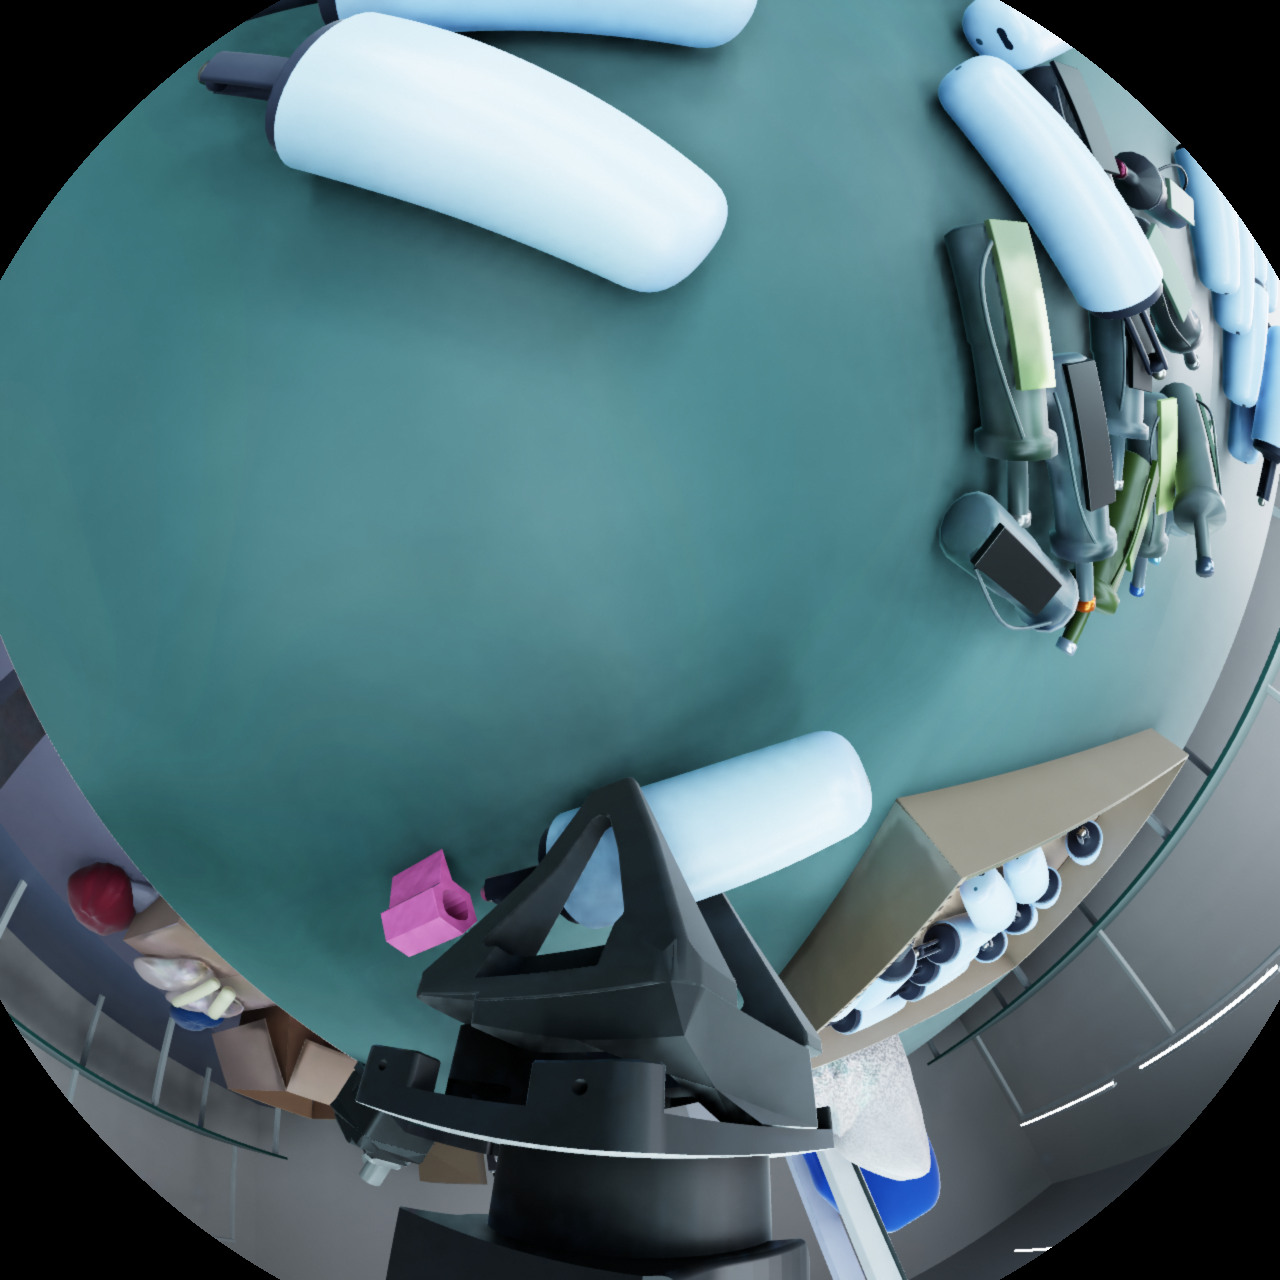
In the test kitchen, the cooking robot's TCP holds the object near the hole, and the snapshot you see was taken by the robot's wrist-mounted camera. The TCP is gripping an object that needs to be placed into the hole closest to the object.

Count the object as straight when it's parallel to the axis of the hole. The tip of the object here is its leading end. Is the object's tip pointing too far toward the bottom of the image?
No
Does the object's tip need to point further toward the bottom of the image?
Yes
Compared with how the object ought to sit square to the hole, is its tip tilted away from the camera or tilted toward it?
Away from the camera
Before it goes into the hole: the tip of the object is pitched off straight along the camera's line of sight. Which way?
Away from the lens
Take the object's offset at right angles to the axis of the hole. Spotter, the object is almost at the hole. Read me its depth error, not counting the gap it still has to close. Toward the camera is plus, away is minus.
-9.8 mm
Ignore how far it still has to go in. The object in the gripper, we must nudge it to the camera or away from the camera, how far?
To the camera, 9.8 mm.
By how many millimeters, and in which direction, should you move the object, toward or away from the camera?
9.8 mm toward the camera
